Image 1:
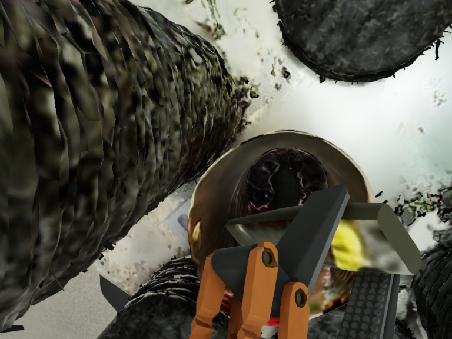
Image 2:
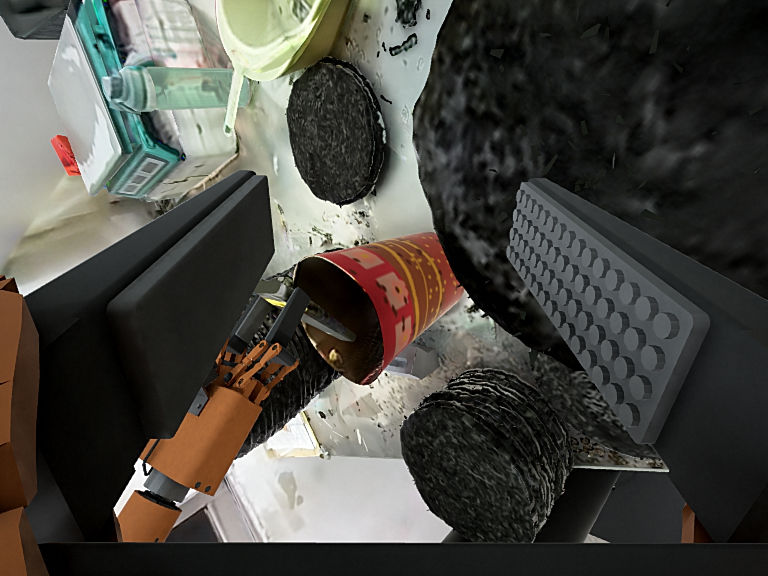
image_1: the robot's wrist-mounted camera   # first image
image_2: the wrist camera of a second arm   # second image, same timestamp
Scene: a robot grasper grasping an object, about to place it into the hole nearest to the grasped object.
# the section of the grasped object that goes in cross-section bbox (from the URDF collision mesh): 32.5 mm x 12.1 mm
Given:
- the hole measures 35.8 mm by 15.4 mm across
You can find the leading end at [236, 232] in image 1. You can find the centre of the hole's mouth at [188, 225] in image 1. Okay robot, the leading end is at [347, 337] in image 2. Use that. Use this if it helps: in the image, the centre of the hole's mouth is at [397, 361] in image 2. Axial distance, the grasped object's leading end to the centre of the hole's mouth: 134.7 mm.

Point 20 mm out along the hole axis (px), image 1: [192, 224]
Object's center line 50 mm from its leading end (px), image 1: [269, 233]
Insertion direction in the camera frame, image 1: [-0.41, 0.21, 0.89]
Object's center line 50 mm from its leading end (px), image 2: [324, 322]
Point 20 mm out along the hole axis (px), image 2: [389, 358]
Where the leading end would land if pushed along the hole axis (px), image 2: [403, 364]
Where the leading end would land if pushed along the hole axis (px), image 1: [193, 233]

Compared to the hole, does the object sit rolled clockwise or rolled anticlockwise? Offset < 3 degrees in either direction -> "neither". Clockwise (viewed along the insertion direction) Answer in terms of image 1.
neither

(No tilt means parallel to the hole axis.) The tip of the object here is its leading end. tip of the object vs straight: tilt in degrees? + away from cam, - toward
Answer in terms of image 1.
-5°

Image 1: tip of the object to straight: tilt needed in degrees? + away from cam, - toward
+5°

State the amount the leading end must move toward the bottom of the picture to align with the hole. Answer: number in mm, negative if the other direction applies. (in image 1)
-10.8

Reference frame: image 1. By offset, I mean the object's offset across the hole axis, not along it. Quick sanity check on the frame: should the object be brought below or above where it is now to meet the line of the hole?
Above

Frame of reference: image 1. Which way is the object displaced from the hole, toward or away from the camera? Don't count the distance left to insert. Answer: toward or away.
away

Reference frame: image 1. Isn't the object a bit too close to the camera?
No
